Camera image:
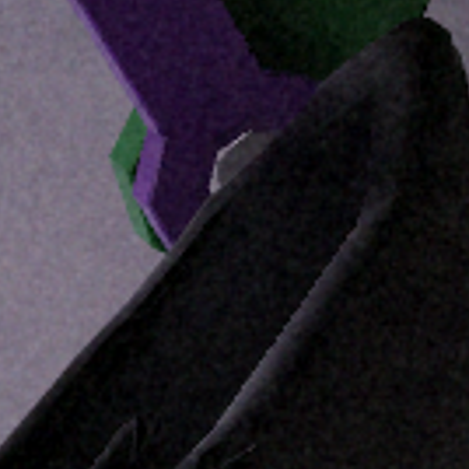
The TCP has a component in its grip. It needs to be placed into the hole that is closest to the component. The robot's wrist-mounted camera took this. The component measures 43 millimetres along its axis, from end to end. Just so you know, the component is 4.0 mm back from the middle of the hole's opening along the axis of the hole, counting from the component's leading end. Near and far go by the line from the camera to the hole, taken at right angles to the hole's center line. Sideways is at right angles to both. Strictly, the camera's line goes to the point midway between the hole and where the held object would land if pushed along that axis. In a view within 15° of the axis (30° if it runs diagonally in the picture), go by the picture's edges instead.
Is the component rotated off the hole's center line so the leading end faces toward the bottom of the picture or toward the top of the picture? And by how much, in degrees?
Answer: Unclear from this view: somewhere between 10 deg up and 22 deg down. I'd look again from closer, or from another side.
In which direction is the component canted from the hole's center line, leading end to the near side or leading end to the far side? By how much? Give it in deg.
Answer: Hard to tell from this view: somewhere between 14 deg to the near side and 17 deg to the far side. I'd look again from closer, or from another side.
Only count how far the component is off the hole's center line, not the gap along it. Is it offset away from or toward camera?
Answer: Toward
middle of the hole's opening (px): x=261, y=181
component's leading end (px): x=229, y=169
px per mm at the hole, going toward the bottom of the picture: 12.2
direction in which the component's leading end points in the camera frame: [-0.56, -0.04, 0.83]
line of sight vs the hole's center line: 18 deg
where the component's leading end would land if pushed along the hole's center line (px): x=217, y=162
